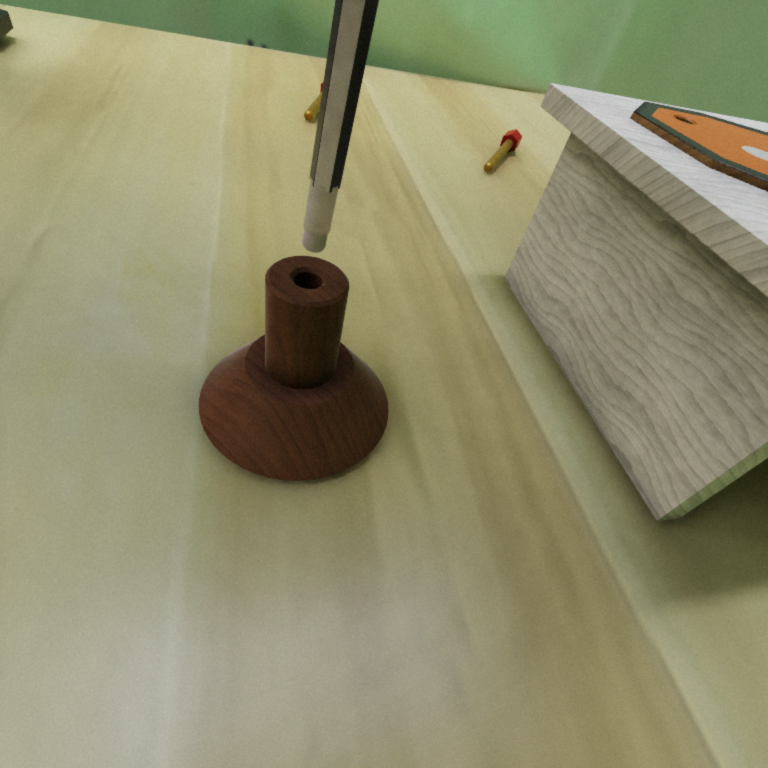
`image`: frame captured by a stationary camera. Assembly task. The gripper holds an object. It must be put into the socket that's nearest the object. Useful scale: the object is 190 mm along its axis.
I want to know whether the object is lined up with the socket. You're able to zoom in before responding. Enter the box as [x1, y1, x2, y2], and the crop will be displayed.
[160, 120, 370, 330]
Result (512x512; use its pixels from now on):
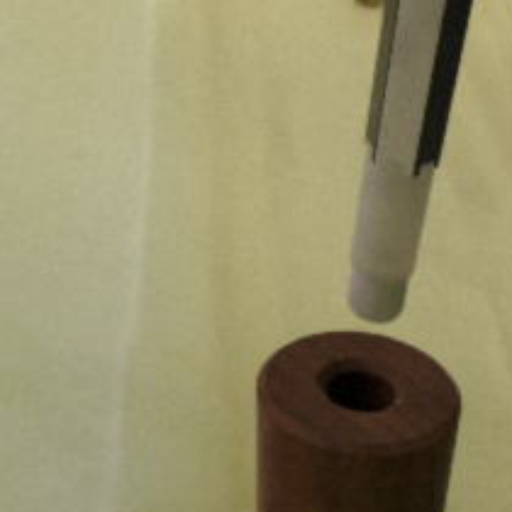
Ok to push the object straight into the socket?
Not yet. Swing the object's top 4 deg left and 7 deg away from the camera, pivoting on its leading end. Shift the object 1 mm left and 3 mm away from the camera. Then push it straight in.
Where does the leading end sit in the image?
(374, 308)
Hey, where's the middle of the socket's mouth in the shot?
(361, 384)
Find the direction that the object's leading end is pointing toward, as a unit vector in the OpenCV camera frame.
[-0.26, 0.57, 0.78]
